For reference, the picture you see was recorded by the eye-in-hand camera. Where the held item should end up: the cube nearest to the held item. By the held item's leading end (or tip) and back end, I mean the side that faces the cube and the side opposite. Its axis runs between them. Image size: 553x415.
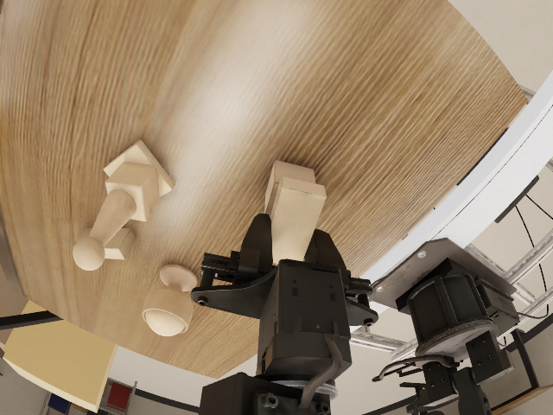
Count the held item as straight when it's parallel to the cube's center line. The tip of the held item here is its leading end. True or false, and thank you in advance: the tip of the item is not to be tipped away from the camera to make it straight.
True
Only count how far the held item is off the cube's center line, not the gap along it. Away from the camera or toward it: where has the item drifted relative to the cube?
Away from it
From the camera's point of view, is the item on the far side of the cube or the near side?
The far side
